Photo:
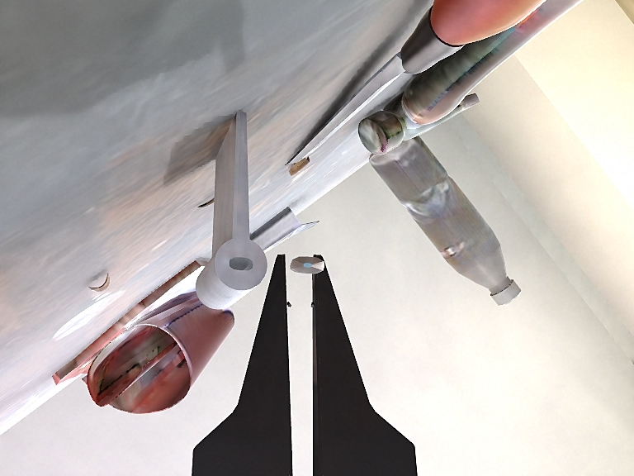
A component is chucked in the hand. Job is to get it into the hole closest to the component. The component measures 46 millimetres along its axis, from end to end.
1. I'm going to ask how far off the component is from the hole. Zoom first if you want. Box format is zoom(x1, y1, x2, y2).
zoom(160, 150, 420, 410)
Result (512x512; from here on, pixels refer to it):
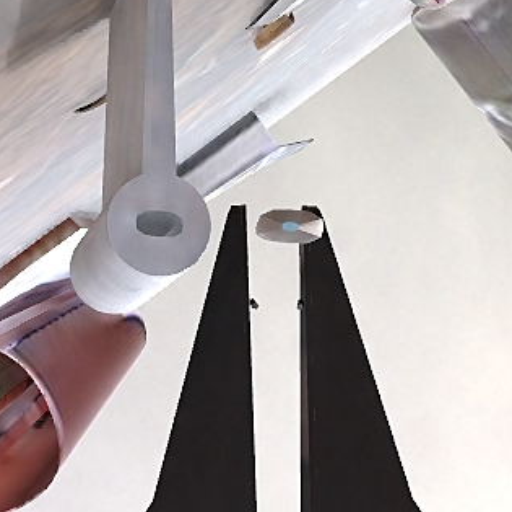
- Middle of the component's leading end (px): (278, 229)
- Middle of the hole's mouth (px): (159, 223)
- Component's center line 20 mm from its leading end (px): (281, 228)
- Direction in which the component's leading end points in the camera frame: [-0.04, 0.05, 1.00]
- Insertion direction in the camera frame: [-0.31, 0.23, 0.92]
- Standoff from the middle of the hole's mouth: 23 mm
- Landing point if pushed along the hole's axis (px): (223, 266)

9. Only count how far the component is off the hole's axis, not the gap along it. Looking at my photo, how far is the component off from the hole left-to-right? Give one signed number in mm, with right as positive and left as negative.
+8 mm

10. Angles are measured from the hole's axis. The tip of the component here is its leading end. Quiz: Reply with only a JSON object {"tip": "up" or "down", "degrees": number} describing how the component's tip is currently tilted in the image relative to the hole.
{"tip": "up", "degrees": 11}

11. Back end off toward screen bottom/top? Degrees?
Toward screen bottom, 11°

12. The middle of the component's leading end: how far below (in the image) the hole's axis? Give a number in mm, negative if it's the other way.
5

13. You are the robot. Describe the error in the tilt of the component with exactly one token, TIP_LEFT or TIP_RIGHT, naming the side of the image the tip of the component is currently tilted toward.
TIP_RIGHT

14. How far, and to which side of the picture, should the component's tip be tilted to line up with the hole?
15° to the left
